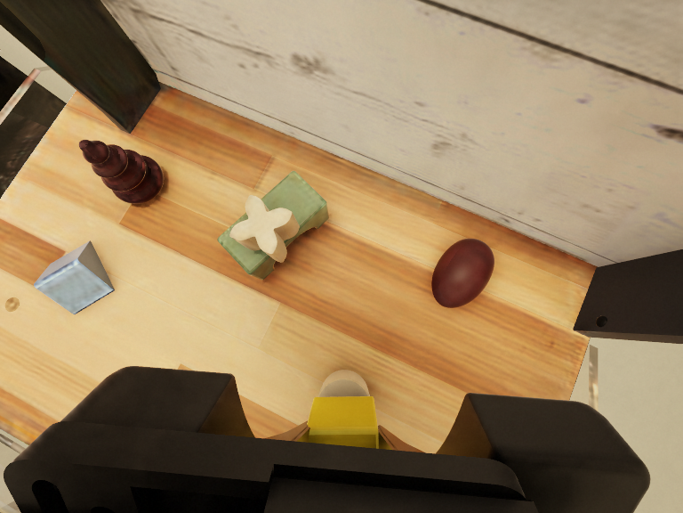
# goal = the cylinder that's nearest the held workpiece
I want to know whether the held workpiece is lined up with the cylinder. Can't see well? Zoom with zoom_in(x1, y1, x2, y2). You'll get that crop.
zoom_in(260, 330, 400, 470)
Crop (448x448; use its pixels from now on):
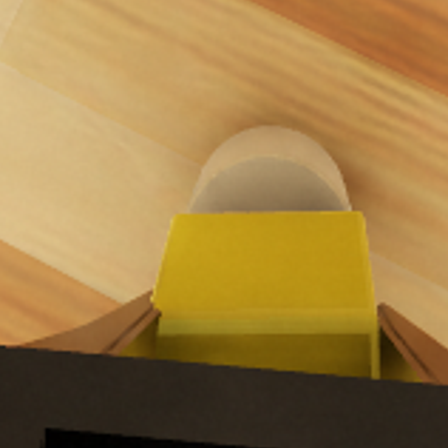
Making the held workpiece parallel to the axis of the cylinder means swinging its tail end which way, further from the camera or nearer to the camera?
nearer
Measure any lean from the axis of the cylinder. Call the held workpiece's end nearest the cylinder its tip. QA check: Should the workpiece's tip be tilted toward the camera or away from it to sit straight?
The tip should be tilted 13° away from the camera.
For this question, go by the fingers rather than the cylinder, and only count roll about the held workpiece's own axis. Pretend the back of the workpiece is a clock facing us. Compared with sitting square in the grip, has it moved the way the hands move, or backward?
It has moved backward, 5°.
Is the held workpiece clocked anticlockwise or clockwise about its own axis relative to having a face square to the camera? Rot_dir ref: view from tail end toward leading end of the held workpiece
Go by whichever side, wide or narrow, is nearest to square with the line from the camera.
anticlockwise
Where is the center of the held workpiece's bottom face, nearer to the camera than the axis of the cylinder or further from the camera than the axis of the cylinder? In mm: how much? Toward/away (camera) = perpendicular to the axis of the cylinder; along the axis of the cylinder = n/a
further, 6.2 mm
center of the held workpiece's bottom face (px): (270, 303)
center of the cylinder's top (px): (267, 249)
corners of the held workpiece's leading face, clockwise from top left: (172, 209), (363, 206), (369, 398), (179, 399)
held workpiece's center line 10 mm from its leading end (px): (268, 342)
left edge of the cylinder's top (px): (177, 243)
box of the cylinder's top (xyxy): [177, 154, 357, 347]
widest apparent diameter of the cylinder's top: 195 px
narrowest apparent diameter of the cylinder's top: 180 px
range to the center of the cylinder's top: 17.8 cm
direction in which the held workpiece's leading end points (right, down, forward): [0.04, -0.02, 1.00]
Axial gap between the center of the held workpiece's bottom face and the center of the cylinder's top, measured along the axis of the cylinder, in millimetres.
Hard to tell from nearly end-on: about 0 to 11 mm. A look from the side would help.
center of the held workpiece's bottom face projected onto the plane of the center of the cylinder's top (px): (271, 292)
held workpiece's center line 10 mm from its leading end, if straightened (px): (269, 326)
